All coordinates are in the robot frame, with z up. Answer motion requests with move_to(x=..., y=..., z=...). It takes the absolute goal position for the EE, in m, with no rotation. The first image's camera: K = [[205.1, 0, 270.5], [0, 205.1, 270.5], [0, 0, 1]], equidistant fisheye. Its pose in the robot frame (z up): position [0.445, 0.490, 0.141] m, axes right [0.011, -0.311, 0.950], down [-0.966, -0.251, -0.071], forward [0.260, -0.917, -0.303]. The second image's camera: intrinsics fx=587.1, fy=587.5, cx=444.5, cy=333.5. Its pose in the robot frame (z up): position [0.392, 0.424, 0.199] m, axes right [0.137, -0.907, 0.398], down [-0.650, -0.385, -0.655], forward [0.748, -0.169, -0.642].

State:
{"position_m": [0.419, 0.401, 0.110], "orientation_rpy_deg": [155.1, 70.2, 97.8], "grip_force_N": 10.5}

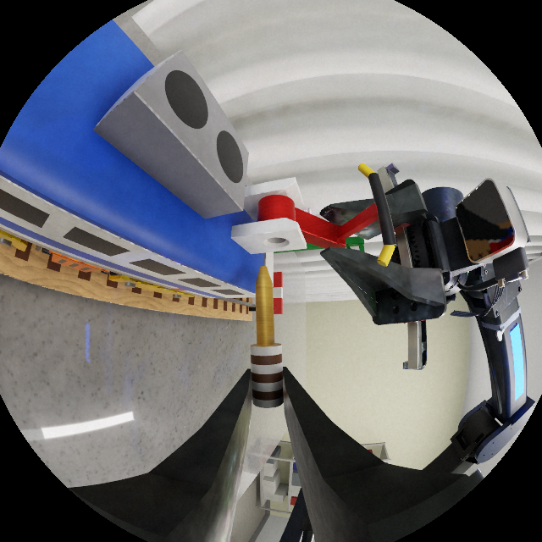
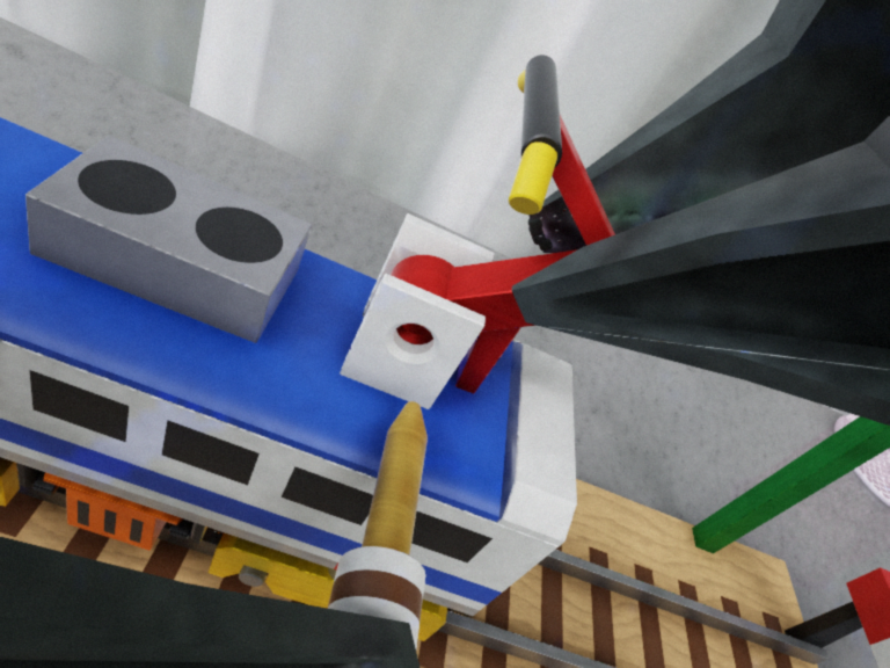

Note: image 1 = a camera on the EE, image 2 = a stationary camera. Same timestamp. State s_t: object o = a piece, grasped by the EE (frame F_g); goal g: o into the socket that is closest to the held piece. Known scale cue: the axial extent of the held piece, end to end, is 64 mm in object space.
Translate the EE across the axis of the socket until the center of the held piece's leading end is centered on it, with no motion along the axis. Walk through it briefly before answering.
Now at [0.419, 0.401, 0.110]
Move by [0.000, 0.005, 0.008]
x: 0.419 + 0.000 = 0.419
y: 0.401 + 0.005 = 0.406
z: 0.110 + 0.008 = 0.118
Answer: move_to(x=0.419, y=0.406, z=0.118)
